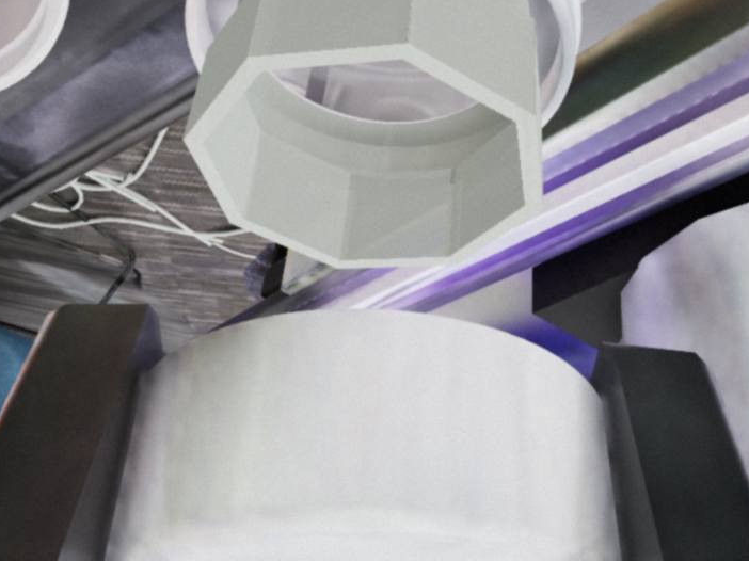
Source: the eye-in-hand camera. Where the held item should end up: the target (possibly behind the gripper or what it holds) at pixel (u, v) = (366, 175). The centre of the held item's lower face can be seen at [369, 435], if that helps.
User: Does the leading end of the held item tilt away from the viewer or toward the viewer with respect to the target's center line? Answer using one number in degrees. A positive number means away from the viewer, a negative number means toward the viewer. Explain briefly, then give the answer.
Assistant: If it were straight, the held item would be seen about 68° from end-on
It's seen about 64° from end-on
Its rear end leans 68 - 64 = 4° toward the viewer, so its leading end points away from the viewer
Final answer: 4

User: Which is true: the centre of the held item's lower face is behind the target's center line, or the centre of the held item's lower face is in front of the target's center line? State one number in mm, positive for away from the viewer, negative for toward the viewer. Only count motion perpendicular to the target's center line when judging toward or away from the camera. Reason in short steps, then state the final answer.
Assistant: Leading end at [369, 435], target at [366, 175]
Gap along the axis ≈ 19.0 mm
Pushed straight on, it lands at [391, 227]
Its miss has a component of 48.6 px away from the viewer
Scale that way ≈ 7.19 px/mm
Offset = 48.6 / 7.19 = 6.8 mm
Final answer: 6.8

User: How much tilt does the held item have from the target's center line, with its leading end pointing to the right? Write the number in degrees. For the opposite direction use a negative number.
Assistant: -4
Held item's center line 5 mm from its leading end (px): [367, 499]
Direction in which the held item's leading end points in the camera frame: [0.03, -0.80, 0.60]
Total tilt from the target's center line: 5 deg
